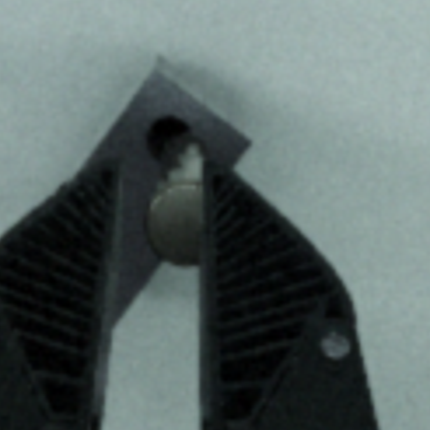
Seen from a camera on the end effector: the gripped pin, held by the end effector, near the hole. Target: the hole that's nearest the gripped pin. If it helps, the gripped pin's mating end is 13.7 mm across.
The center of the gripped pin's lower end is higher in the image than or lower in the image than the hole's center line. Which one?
lower

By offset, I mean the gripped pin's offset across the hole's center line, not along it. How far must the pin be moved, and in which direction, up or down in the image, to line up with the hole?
2 mm up

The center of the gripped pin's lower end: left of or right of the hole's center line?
right

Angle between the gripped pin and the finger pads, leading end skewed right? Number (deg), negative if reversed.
0
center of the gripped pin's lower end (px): (185, 157)
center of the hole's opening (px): (169, 140)
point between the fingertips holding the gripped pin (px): (187, 206)
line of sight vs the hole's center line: 12 degrees
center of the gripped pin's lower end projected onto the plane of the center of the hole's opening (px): (185, 146)
